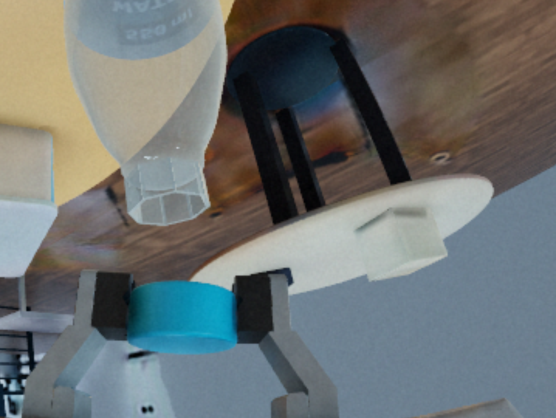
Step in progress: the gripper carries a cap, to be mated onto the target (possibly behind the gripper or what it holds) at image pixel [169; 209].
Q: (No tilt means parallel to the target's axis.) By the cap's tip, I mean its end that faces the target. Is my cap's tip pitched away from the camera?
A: Yes.

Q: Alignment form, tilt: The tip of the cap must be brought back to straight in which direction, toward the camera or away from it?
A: The tip must be brought back 6° toward the camera.

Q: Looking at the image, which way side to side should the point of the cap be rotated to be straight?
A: Left

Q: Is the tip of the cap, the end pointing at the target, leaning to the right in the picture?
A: Yes

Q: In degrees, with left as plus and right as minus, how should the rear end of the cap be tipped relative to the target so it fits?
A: -11°

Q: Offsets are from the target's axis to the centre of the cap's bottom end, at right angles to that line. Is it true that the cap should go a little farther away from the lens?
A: No

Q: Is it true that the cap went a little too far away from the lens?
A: Yes
